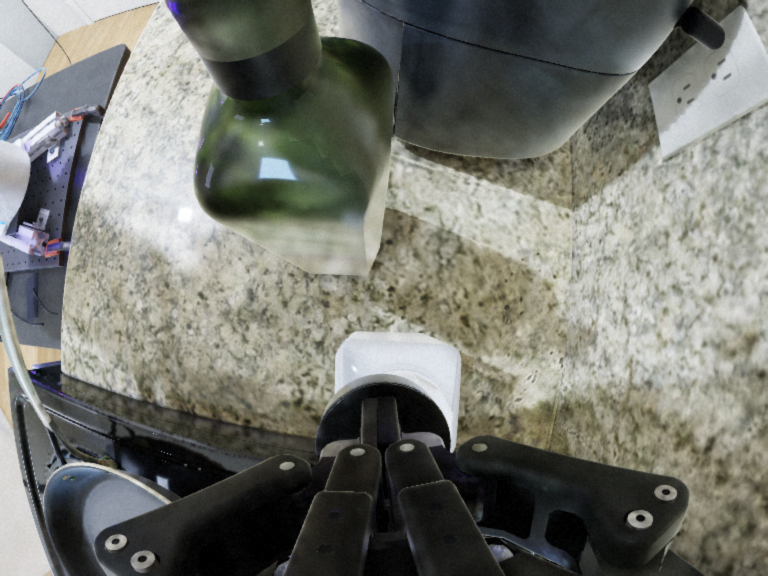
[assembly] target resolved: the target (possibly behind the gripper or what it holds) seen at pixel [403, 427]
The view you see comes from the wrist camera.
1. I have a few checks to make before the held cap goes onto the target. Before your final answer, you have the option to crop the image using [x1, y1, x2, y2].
[200, 250, 490, 540]
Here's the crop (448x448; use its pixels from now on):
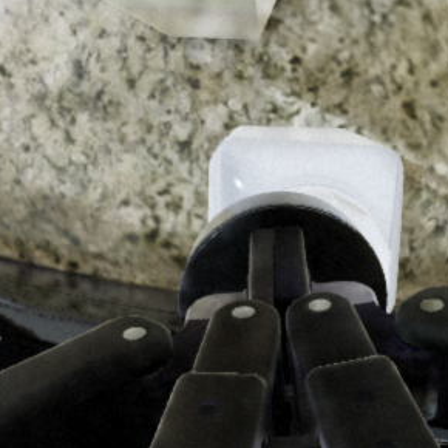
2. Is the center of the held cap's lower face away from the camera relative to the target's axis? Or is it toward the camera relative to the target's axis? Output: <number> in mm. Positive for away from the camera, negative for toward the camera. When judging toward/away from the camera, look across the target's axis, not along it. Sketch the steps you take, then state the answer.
Leading end at (280, 281), target at (315, 274)
Gap along the axis ≈ 10.0 mm
Pushed straight on, it lands at (279, 270)
Its miss has a component of 10.2 px toward the camera
Scale that way ≈ 2.95 px/mm
Offset = 10.2 / 2.95 = 3.5 mm
So: -3.5
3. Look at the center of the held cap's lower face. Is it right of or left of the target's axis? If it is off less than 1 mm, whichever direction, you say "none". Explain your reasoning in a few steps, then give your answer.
Leading end at (280, 281), target at (315, 274)
Gap along the axis ≈ 10.0 mm
Pushed straight on, it lands at (279, 270)
Its miss has a component of 34.5 px left
Scale that way ≈ 3.21 px/mm
Offset = 34.5 / 3.21 = 10.7 mm
So: Left
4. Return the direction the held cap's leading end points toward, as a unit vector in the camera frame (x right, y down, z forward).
[-0.06, 0.06, 1.00]
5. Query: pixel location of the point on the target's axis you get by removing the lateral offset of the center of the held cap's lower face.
(318, 285)
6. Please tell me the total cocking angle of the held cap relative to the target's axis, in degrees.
1
